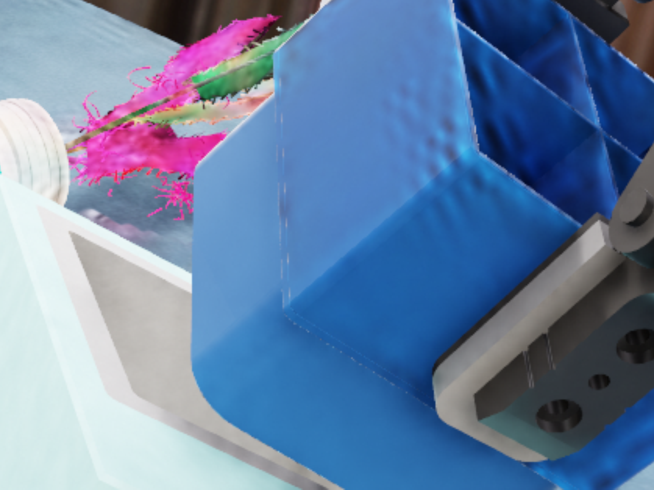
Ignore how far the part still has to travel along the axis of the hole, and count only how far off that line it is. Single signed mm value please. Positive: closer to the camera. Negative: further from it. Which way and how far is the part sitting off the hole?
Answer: 13.4
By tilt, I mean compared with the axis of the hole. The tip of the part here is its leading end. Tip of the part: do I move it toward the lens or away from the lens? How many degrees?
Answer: Toward the lens, 18°
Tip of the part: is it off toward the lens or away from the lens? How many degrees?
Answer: Away from the lens, 18°
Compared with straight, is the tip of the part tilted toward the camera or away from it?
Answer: The tip is tilted 18° away from the camera.
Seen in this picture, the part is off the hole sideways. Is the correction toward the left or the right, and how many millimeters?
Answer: Toward the left, 6.9 mm
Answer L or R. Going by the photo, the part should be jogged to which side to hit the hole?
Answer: L
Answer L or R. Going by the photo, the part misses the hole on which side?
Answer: R
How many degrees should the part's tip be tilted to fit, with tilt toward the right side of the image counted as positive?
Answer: 14°
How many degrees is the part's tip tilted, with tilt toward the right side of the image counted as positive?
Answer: -14°
